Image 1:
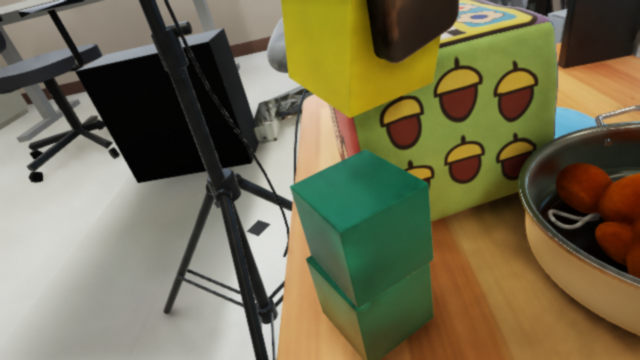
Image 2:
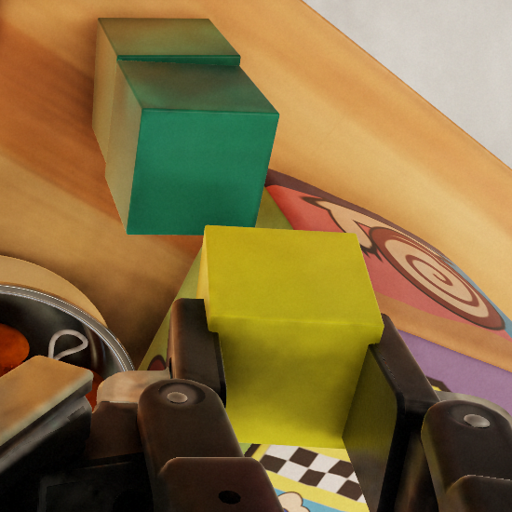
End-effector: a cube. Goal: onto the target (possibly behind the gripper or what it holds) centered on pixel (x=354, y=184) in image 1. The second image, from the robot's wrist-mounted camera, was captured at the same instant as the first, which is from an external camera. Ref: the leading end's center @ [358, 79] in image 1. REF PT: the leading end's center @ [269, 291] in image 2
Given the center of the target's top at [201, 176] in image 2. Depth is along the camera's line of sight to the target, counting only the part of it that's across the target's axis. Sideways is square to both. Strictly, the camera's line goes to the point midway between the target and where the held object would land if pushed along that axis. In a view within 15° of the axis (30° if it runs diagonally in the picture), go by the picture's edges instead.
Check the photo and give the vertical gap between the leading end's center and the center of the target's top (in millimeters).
24.8 mm
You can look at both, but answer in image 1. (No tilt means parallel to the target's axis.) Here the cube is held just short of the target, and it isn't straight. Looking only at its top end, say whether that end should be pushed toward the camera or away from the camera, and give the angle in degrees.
Away from the camera, 8°
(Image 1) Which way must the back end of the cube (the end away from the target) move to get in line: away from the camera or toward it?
Away from the camera
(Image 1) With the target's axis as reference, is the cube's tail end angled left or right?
right
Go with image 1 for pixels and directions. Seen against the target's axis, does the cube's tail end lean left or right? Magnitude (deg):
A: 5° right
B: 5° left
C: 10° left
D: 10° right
D
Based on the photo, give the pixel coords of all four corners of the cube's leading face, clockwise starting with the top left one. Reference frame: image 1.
[287, 76], [365, 50], [433, 82], [349, 118]
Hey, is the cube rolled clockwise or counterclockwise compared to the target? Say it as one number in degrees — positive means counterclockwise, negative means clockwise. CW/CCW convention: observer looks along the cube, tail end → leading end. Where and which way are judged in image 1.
4
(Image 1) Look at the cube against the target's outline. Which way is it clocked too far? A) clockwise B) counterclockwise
B
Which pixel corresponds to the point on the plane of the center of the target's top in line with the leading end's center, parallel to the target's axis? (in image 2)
[234, 230]
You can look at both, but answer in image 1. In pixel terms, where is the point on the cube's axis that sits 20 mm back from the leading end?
[361, 5]
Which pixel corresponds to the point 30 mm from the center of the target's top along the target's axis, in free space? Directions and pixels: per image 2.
[241, 247]
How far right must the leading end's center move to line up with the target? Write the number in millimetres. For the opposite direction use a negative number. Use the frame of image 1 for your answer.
-6.3
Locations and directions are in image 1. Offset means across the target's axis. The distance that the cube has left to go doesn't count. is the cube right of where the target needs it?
yes
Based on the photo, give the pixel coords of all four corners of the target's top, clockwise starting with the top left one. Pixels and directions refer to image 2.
[142, 108], [282, 113], [254, 237], [125, 236]
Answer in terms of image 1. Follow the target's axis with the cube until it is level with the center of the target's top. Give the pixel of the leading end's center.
[370, 154]
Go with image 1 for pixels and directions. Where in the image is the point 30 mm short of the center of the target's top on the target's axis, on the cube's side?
[335, 84]
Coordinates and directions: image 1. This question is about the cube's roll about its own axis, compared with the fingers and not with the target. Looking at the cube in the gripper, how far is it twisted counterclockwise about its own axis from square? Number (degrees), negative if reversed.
1
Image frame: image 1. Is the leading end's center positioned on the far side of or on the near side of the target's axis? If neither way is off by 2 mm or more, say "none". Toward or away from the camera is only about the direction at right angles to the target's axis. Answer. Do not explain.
far side
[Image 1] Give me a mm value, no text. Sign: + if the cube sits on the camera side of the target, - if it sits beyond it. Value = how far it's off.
-15.1
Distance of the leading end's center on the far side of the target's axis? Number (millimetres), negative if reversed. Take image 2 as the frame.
16.4
